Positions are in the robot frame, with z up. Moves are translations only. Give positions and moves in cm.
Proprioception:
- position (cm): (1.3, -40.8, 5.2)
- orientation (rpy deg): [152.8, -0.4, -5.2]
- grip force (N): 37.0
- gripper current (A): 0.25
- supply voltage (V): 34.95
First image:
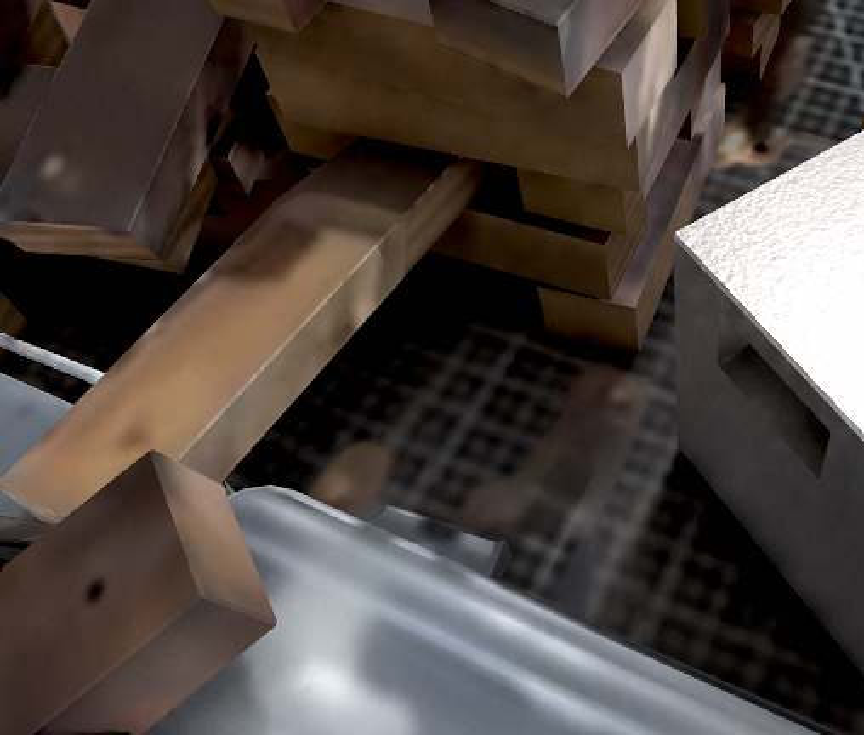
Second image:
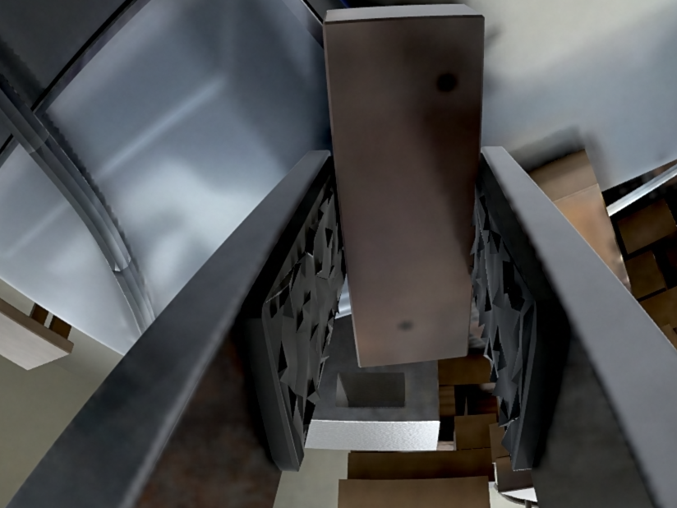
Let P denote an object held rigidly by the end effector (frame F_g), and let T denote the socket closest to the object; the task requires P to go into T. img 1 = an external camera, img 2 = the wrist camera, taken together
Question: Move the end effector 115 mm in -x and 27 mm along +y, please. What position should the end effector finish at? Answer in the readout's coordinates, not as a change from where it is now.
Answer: (-10.2, -38.1, 5.2)
